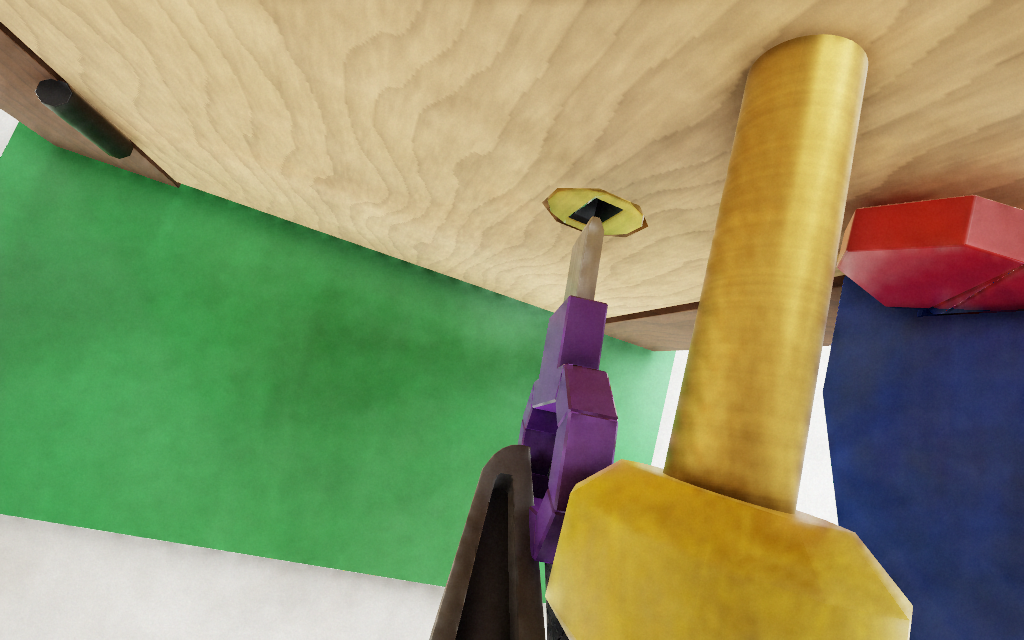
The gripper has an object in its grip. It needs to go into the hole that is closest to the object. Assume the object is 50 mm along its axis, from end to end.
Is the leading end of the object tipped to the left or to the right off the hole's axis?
Left
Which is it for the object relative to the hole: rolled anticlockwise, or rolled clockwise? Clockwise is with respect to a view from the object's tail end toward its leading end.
Anticlockwise
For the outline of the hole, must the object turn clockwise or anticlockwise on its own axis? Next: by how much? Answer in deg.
Clockwise, 12°
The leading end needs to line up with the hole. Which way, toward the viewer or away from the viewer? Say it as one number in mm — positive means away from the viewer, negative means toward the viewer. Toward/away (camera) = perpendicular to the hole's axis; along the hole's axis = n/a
8
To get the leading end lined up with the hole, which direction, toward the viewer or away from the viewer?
Away
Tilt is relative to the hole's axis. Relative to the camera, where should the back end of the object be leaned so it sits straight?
Away from the camera
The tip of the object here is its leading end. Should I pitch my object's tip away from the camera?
No.
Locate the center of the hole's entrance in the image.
(594, 213)
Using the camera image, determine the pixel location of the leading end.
(589, 226)
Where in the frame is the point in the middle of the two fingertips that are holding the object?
(534, 471)
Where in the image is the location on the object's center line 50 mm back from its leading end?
(539, 543)
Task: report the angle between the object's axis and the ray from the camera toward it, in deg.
62°
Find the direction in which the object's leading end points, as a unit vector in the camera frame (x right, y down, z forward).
[0.19, -0.95, 0.26]
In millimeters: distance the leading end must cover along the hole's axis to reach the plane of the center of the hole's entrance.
6 mm
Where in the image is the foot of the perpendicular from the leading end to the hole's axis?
(585, 243)
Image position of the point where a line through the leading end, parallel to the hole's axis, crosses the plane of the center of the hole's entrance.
(598, 193)
